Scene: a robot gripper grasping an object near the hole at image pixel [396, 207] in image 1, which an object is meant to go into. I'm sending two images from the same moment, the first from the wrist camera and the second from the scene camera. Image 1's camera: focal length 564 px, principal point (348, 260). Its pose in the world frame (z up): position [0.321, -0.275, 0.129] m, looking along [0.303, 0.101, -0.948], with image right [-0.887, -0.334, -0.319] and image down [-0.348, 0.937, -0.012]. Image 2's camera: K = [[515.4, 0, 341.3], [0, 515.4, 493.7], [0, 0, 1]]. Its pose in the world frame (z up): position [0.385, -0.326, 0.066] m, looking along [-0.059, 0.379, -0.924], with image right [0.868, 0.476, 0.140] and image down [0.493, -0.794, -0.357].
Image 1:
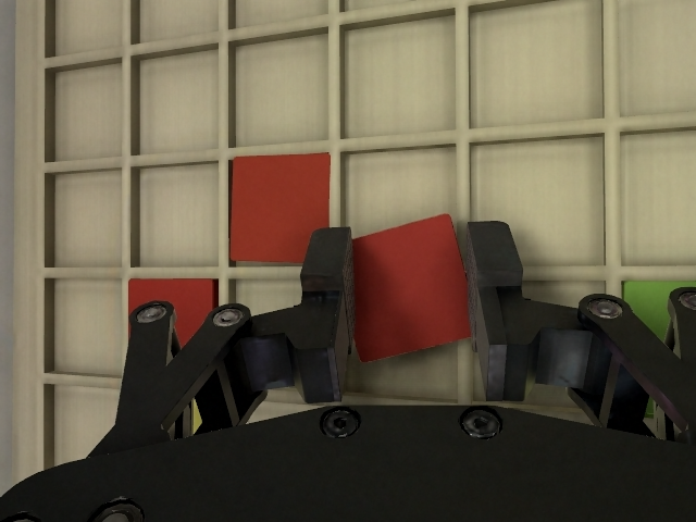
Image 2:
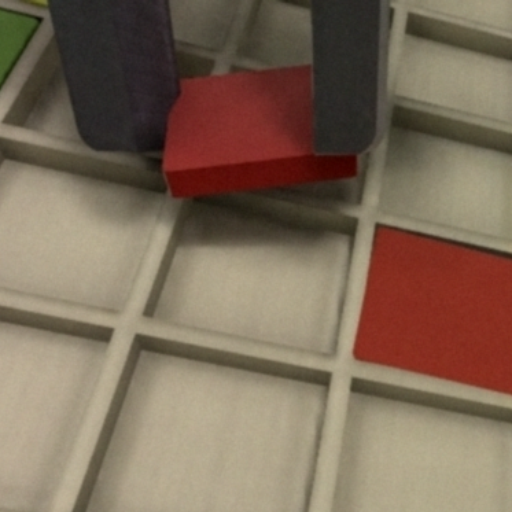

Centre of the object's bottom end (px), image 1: (404, 287)
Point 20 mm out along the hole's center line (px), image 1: (371, 196)
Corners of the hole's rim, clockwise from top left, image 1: (339, 151), (456, 142), (457, 266), (340, 267)
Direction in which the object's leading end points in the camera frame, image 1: [0.11, -0.12, 0.99]
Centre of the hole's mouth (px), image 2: (258, 263)
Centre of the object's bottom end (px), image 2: (262, 139)
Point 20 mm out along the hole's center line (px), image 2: (257, 123)
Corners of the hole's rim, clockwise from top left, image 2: (189, 179), (359, 217), (336, 355), (140, 316)
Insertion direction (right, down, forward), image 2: [-0.14, 0.36, 0.92]
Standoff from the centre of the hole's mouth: 6 mm
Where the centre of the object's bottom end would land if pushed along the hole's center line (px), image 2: (262, 175)
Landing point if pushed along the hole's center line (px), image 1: (410, 286)

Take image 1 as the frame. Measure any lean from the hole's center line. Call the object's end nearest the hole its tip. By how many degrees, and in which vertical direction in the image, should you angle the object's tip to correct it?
7° down

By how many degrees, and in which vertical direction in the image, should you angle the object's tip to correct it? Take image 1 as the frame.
7° down

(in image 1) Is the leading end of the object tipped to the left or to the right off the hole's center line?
Left

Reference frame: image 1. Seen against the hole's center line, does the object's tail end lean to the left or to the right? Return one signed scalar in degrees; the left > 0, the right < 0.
-12

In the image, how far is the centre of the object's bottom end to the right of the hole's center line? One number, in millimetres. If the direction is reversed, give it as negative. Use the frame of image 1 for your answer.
3

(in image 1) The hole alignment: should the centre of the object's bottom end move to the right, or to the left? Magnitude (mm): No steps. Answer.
Left, 3 mm

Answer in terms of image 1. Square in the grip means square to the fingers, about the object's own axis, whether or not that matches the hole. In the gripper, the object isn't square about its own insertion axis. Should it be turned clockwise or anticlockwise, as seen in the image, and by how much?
clockwise, 13°

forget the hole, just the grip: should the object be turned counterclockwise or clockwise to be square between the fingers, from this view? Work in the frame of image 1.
clockwise

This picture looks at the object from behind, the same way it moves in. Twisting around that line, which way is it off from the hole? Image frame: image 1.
Counterclockwise.

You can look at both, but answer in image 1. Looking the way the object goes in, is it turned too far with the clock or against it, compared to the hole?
Against it

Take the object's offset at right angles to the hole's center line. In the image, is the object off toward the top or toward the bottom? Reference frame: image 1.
Bottom

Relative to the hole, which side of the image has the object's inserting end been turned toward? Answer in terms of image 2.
Right

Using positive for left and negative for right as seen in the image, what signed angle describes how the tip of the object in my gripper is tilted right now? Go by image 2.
-10°

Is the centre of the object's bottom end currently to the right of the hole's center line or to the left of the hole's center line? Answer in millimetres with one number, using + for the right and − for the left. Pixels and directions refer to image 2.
1
